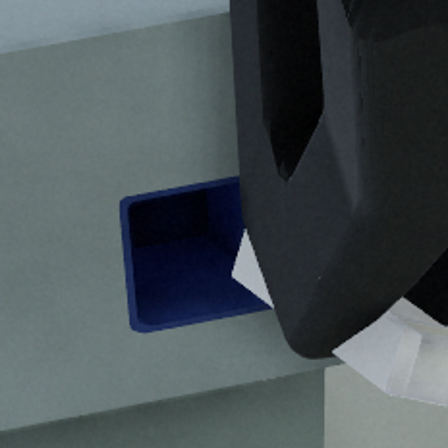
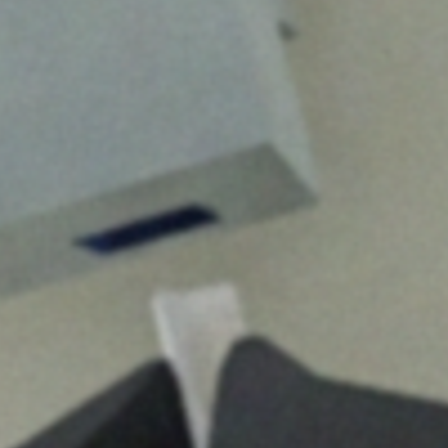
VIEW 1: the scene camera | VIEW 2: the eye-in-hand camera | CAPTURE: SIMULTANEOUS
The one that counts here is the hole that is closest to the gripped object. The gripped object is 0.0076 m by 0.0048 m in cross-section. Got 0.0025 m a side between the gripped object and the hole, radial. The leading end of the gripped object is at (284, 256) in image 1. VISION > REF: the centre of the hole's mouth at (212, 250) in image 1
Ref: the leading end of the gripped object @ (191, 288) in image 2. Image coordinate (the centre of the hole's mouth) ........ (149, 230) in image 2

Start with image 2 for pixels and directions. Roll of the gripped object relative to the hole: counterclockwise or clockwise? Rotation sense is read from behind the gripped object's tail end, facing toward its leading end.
Clockwise
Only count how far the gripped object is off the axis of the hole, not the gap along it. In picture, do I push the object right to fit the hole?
No
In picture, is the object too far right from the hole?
Yes
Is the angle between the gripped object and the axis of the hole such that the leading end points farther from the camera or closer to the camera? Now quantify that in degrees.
0°
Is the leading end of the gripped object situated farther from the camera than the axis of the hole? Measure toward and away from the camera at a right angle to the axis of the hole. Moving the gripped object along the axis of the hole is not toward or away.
No
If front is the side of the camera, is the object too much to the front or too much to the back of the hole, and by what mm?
Too much to the front, 1.6 mm.
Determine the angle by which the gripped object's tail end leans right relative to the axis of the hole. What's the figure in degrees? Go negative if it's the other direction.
0
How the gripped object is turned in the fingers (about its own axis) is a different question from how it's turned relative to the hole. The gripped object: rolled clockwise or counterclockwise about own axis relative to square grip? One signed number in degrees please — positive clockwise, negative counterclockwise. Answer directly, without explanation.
16
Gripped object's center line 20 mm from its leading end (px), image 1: (385, 330)
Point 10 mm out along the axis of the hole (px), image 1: (260, 285)
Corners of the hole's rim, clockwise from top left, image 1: (126, 203), (286, 172), (296, 297), (138, 328)
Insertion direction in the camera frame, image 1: [-0.28, -0.29, 0.91]
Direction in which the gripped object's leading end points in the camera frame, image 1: [-0.28, -0.30, 0.91]
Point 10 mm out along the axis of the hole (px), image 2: (171, 325)
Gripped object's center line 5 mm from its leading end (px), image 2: (203, 336)
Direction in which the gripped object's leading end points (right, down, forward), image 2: [-0.24, -0.97, 0.07]
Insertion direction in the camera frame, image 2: [-0.24, -0.97, 0.08]
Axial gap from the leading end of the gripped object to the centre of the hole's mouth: 7.1 mm
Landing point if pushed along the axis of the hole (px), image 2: (175, 220)
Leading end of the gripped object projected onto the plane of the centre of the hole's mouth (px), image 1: (250, 232)
